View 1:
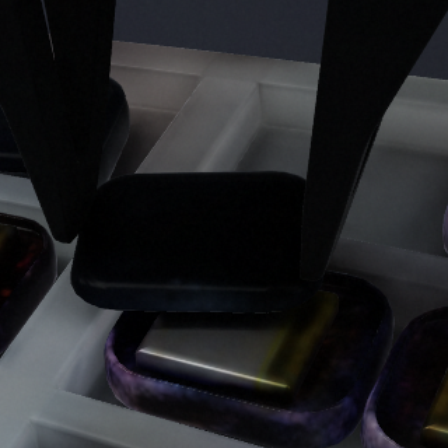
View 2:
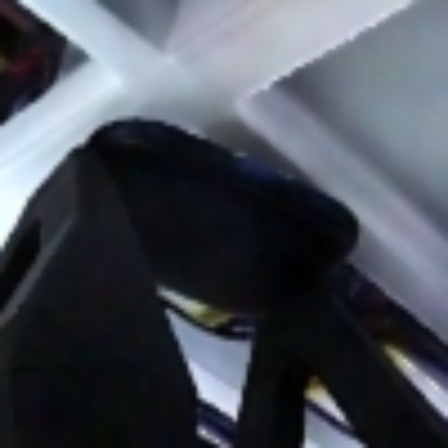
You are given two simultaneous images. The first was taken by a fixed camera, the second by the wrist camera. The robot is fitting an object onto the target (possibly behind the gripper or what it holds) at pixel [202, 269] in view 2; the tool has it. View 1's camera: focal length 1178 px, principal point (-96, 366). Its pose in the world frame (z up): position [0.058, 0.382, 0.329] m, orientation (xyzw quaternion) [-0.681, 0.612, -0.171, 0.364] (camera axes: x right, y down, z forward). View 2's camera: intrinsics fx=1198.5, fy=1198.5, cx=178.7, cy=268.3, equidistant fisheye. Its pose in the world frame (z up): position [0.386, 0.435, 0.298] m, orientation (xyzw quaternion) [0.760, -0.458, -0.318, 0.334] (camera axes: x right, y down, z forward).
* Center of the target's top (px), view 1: (236, 320)
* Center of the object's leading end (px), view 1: (197, 241)
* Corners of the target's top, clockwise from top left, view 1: (189, 259), (341, 290), (291, 390), (132, 350)
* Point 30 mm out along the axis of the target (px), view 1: (232, 188)
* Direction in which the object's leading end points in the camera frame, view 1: [0.21, 0.68, 0.70]
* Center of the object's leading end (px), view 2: (199, 222)
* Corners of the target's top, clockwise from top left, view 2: (91, 252), (195, 197), (314, 287), (208, 331)
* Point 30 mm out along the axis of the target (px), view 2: (171, 417)
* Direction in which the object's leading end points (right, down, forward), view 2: [0.18, -0.82, 0.55]
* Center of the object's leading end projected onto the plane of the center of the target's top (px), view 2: (204, 200)
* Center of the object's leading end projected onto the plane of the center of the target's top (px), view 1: (198, 259)

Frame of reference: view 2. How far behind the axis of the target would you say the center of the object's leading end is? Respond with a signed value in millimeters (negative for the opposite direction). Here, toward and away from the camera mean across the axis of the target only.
-19.0

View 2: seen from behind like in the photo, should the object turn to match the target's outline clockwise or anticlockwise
clockwise

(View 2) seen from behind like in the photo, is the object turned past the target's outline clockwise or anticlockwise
anticlockwise

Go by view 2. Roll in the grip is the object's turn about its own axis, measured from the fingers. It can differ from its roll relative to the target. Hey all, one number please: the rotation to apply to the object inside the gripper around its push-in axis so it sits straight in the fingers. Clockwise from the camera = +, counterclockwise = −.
11.4°

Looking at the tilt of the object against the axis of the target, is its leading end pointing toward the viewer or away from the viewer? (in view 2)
Toward

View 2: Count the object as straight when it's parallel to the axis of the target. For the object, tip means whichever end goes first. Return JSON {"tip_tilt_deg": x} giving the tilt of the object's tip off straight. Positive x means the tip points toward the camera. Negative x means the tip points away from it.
{"tip_tilt_deg": 2.0}
